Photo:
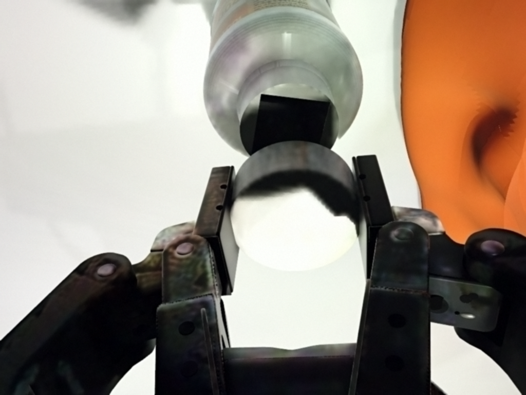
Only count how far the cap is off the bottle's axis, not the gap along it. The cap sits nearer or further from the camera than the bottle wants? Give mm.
Further, 18.6 mm.
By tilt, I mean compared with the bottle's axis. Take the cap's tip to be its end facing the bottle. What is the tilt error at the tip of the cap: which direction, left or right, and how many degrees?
Right, 4.0°
